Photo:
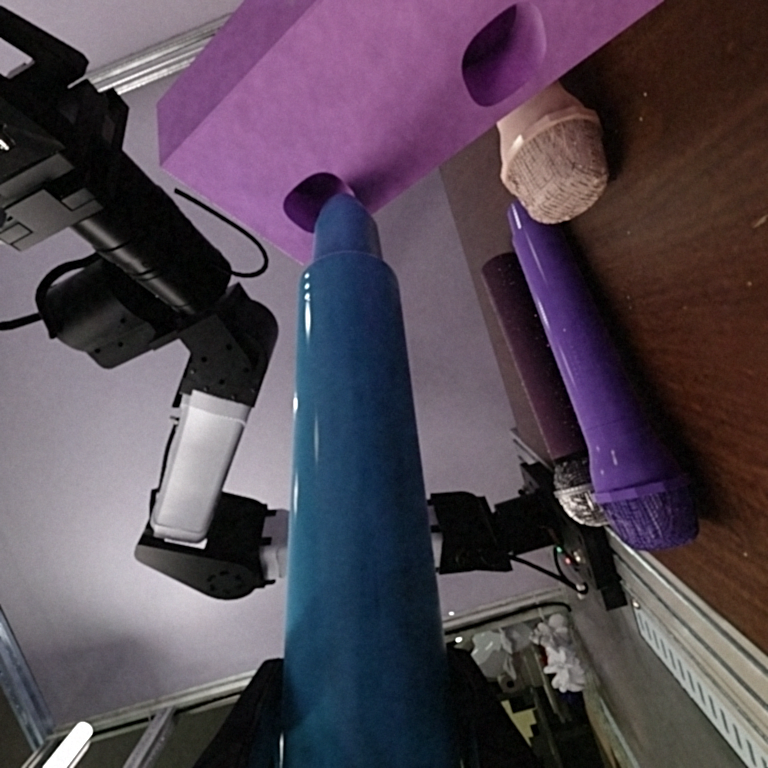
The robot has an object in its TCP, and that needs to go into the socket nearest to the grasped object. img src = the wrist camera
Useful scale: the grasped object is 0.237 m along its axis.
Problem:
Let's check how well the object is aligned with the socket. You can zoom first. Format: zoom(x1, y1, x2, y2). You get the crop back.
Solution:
zoom(200, 130, 470, 400)
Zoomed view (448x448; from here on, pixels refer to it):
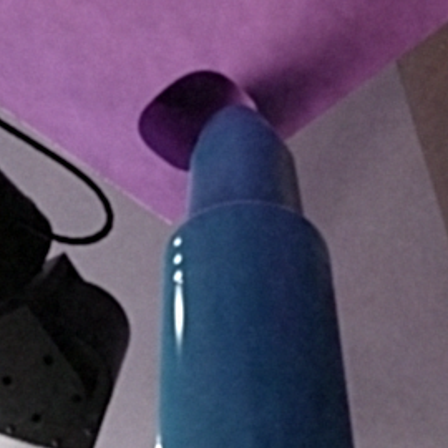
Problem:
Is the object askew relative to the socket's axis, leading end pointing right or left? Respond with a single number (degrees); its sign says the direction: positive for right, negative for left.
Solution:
10
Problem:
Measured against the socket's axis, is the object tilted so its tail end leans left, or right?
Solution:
left
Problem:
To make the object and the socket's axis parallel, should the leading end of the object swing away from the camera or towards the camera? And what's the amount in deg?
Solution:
towards, 5°
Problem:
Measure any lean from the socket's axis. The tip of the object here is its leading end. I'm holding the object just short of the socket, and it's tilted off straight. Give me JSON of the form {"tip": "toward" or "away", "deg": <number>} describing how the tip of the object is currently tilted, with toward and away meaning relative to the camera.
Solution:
{"tip": "away", "deg": 5}
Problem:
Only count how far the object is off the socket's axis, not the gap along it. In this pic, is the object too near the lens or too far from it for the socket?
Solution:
Too far
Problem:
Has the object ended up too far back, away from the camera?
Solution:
Yes
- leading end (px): (242, 137)
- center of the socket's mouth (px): (199, 125)
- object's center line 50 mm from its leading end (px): (250, 319)
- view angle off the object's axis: 39°
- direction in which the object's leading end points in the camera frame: [-0.07, -0.88, 0.47]
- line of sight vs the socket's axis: 41°
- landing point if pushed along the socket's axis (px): (238, 125)
